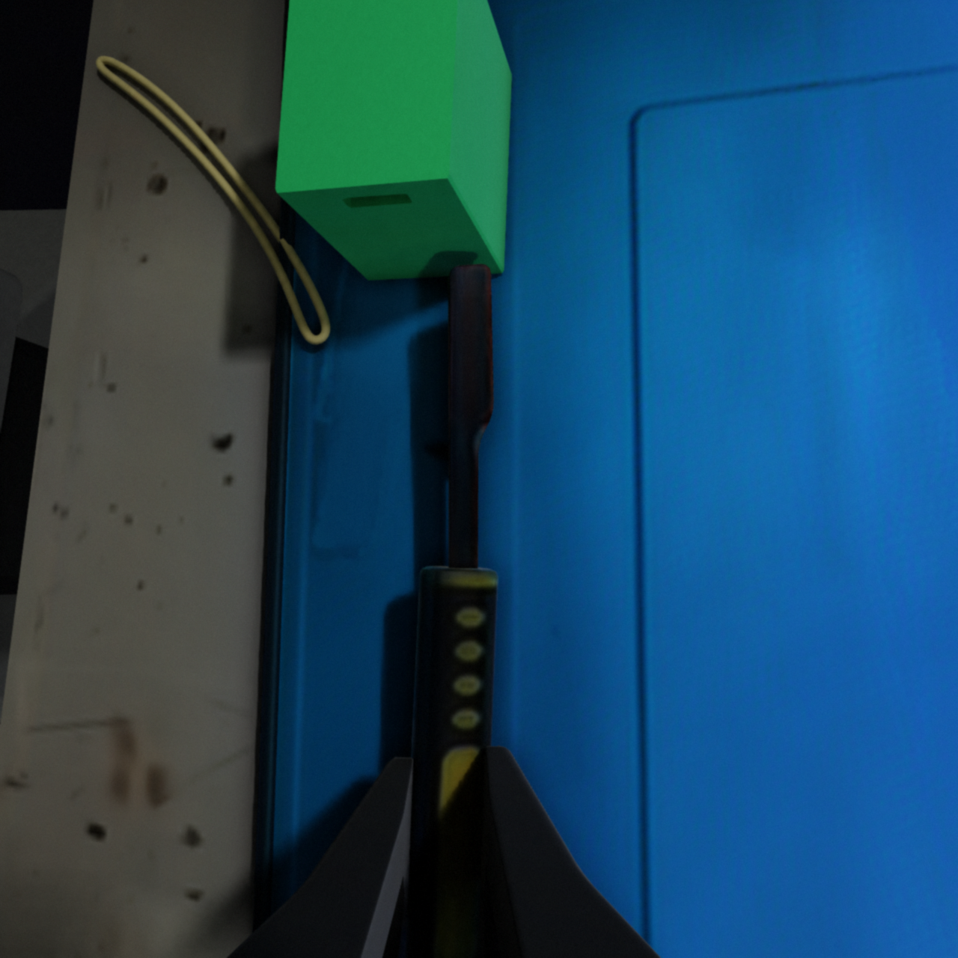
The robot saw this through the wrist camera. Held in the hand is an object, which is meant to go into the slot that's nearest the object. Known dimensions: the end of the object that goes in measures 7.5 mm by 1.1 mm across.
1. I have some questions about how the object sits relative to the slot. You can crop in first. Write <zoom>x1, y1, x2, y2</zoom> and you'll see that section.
<zoom>270, 150, 710, 590</zoom>
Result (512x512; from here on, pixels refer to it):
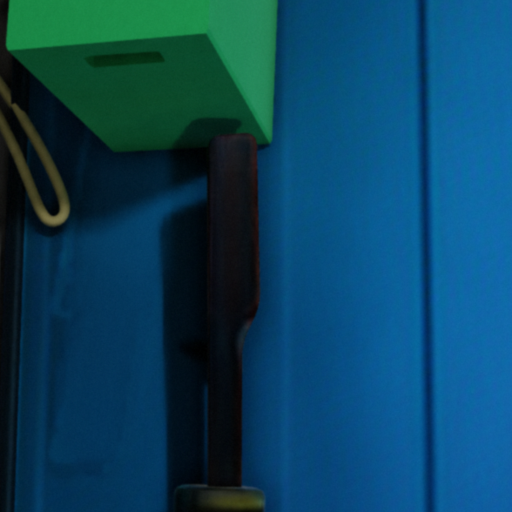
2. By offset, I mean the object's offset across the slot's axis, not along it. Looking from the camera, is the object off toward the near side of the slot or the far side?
Far side
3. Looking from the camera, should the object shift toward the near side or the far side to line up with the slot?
Near side
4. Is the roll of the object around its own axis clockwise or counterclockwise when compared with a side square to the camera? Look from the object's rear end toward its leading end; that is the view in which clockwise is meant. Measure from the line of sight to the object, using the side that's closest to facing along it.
Clockwise
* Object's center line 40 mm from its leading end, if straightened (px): (219, 451)
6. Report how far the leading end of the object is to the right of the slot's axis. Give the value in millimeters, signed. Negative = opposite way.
13.5
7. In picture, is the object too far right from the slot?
Yes
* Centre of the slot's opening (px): (124, 59)
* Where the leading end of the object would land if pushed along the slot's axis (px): (235, 105)
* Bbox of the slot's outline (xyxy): [83, 51, 164, 67]
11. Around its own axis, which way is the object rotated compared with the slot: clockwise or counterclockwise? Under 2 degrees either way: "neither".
Clockwise
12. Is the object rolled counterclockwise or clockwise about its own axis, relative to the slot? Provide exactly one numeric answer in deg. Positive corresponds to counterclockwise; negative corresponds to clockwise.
-31
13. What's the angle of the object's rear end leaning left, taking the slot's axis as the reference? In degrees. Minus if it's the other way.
-1
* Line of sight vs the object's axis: 71 degrees
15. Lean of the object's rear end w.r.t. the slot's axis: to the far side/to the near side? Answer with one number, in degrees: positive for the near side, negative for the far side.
-3
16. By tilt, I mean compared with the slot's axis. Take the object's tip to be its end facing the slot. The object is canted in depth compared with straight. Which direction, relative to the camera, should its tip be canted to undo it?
Away from the camera
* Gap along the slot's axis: 3.5 mm
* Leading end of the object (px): (233, 132)
